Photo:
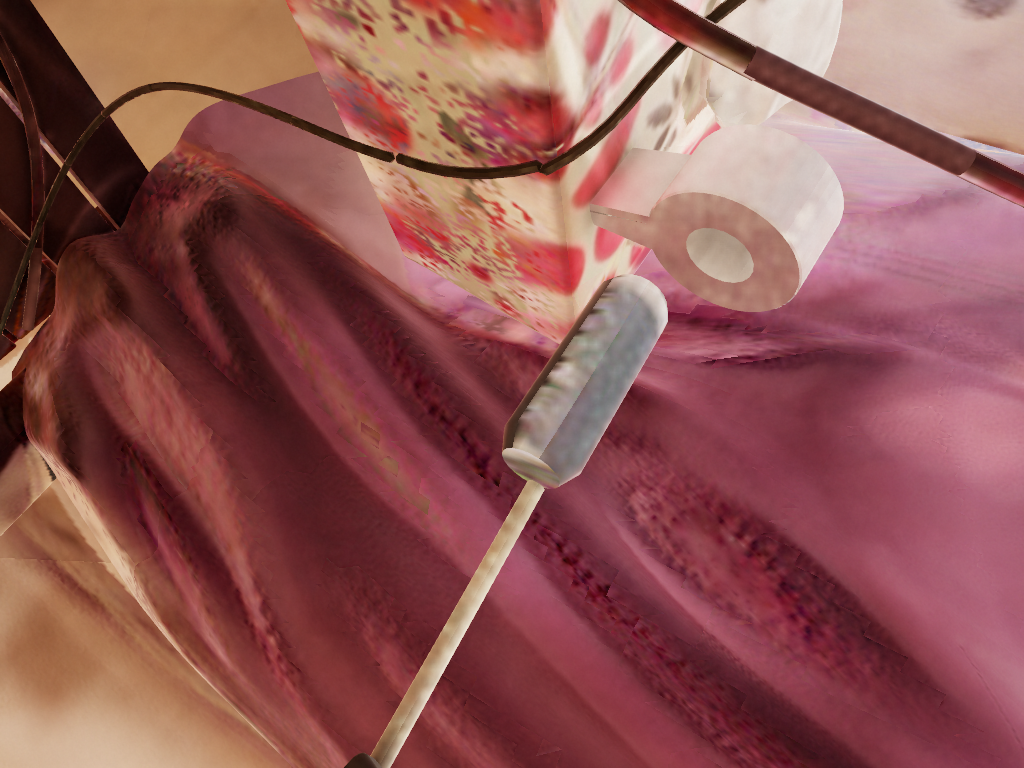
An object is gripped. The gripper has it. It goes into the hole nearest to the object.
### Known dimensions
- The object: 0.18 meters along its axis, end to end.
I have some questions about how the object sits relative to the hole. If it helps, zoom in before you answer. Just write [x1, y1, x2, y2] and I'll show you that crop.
[380, 110, 900, 630]
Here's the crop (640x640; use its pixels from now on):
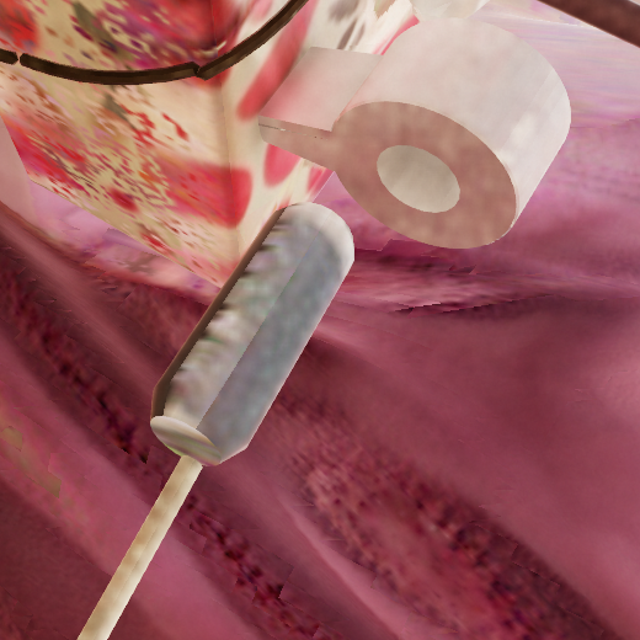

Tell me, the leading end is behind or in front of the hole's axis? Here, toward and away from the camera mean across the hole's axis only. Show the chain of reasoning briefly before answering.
Leading end at (318, 228), hole at (417, 179)
Gap along the axis ≈ 33.6 mm
Pushed straight in, it lands at (388, 129)
Its miss has a component of 26.8 px toward the viewer
Scale that way ≈ 2.54 px/mm
Offset = 26.8 / 2.54 = 10.6 mm
Answer: In front

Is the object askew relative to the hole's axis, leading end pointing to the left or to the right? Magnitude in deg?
Left, 4°

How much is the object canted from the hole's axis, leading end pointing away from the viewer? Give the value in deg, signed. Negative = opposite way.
9
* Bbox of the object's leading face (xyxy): [282, 198, 355, 257]
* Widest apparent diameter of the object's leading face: 79 px
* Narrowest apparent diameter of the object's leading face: 52 px
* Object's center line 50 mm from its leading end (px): (219, 393)
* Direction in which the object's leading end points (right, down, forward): [0.49, -0.74, 0.46]
